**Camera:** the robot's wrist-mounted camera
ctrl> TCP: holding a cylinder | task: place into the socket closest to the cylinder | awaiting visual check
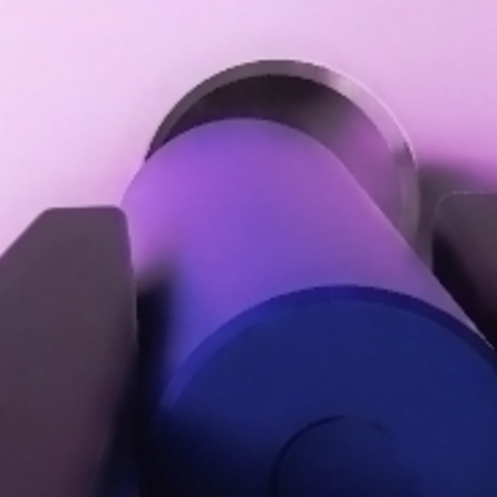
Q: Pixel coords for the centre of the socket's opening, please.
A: [279, 198]
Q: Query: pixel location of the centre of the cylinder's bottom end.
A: [242, 247]
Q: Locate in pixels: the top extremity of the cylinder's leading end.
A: [242, 117]
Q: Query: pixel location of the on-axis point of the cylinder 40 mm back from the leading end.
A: [318, 428]
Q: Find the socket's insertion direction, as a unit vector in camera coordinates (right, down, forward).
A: [0.07, 0.14, 0.99]
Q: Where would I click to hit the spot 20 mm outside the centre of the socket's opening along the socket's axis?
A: [288, 197]
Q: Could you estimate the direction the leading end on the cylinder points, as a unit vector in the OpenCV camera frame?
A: [0.00, -0.03, 1.00]
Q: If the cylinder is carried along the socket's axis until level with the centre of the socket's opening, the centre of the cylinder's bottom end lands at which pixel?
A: [242, 246]
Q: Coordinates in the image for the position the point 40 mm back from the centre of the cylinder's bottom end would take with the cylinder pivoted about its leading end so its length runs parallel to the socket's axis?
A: [248, 263]
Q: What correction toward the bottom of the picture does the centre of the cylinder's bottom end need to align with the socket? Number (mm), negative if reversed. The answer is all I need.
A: -2.9
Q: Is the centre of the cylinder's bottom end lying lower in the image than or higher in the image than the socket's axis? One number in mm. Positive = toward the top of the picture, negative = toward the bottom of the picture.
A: -2.9
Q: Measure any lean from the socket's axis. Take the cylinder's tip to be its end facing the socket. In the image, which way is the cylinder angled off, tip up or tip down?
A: Tip up
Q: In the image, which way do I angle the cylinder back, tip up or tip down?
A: Tip down
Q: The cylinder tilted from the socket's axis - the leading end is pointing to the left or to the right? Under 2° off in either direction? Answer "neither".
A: left
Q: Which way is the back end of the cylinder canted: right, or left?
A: It's canted right.
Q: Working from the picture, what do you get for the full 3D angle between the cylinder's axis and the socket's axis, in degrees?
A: 10.6°
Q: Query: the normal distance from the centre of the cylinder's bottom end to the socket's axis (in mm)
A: 3.7 mm
